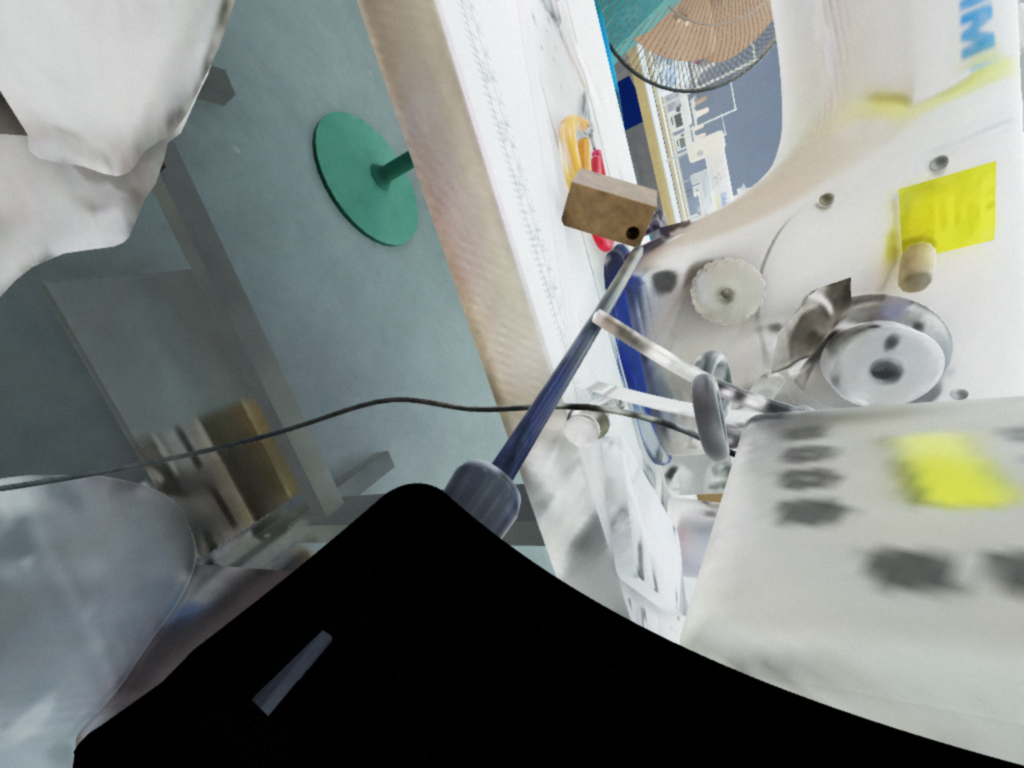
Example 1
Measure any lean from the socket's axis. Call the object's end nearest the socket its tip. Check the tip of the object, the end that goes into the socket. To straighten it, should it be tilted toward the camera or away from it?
Toward the camera
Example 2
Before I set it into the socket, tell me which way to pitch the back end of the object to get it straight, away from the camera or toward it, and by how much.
Away from the camera by 4°
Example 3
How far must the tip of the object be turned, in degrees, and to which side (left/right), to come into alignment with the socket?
9 degrees, left
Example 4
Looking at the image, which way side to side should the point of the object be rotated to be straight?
Left
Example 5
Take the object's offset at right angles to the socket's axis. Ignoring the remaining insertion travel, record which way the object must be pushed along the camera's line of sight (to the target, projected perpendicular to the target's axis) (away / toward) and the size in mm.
Toward, 6.5 mm
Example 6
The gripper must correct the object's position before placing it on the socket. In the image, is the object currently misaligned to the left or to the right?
To the right
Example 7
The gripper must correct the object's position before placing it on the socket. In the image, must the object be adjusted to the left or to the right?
To the left
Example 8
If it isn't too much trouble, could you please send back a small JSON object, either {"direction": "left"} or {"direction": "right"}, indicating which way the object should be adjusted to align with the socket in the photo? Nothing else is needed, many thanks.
{"direction": "left"}
